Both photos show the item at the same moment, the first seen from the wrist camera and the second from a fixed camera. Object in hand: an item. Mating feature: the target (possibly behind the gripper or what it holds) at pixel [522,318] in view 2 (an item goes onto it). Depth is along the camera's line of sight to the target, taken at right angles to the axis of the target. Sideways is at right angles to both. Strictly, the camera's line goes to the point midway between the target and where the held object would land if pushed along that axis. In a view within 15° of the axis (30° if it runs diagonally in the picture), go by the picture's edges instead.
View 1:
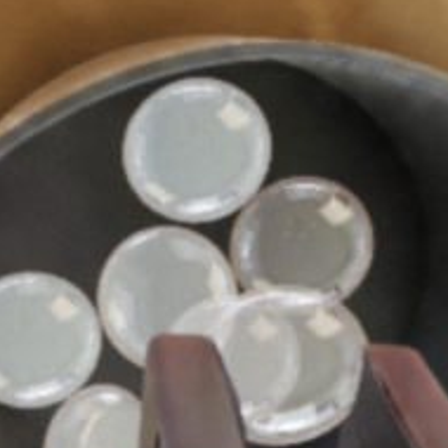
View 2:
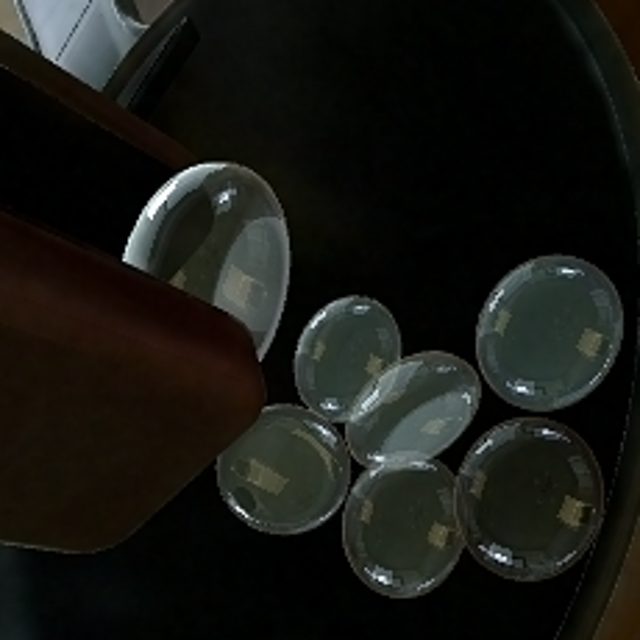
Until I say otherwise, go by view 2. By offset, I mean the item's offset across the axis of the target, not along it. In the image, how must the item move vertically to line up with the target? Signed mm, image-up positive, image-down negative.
+9.6 mm
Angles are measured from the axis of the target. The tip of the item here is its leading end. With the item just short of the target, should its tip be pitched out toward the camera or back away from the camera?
Back away from the camera
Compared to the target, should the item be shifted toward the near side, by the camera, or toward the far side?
Toward the near side, 1.6 mm.
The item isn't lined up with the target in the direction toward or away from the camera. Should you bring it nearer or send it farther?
Nearer
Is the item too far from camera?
Yes
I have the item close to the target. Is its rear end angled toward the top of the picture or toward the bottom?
Bottom
